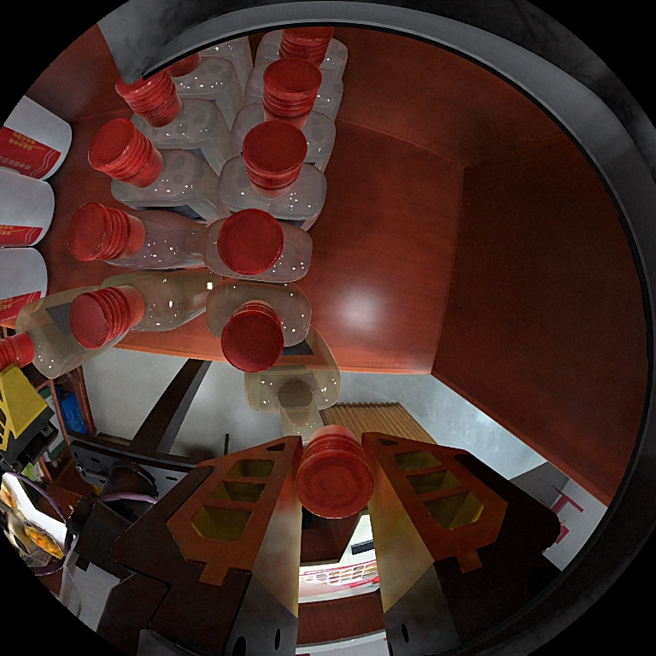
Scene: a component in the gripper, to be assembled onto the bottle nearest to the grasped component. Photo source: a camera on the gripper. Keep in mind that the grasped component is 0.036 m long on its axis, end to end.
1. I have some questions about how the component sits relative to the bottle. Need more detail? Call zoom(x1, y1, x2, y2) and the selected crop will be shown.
zoom(210, 360, 400, 550)
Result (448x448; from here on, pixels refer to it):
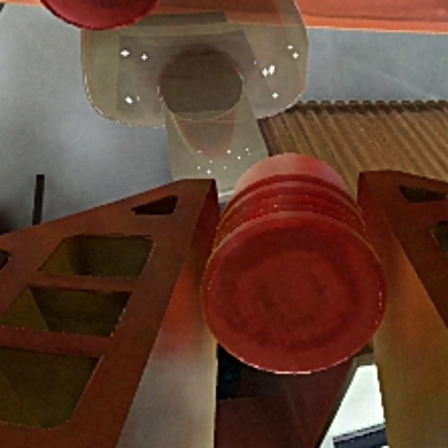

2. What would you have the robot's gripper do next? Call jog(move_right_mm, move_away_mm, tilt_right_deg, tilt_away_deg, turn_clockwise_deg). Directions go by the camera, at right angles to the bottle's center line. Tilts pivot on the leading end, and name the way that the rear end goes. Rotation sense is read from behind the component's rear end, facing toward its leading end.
jog(-9.7, -4.3, 7, 24, 0)

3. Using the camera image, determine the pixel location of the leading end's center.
(290, 208)

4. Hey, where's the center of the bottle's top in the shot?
(220, 164)

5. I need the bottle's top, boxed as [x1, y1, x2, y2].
[169, 123, 269, 202]

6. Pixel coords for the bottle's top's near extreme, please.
(206, 125)

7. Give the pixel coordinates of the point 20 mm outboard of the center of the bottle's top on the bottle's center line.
(237, 234)

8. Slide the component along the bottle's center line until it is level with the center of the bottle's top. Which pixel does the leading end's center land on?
(274, 167)

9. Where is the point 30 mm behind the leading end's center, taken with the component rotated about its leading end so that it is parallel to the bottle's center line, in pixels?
(342, 337)
